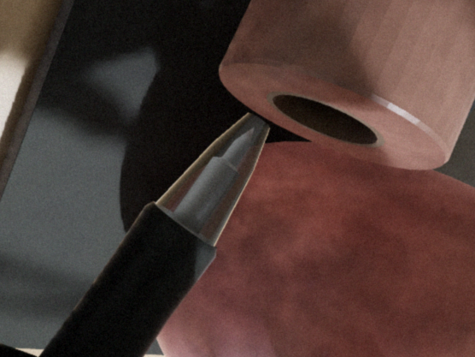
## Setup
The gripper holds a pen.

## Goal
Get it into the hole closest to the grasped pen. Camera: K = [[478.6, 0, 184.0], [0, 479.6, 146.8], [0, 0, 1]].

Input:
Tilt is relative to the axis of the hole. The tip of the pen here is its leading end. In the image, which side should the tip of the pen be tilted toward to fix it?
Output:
Left

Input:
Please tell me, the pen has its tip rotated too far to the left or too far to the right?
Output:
Too far to the right.

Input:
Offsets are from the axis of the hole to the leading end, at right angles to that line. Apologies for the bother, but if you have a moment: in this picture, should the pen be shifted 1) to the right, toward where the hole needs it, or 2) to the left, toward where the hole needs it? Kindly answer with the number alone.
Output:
1

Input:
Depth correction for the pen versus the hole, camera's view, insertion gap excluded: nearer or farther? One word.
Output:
farther
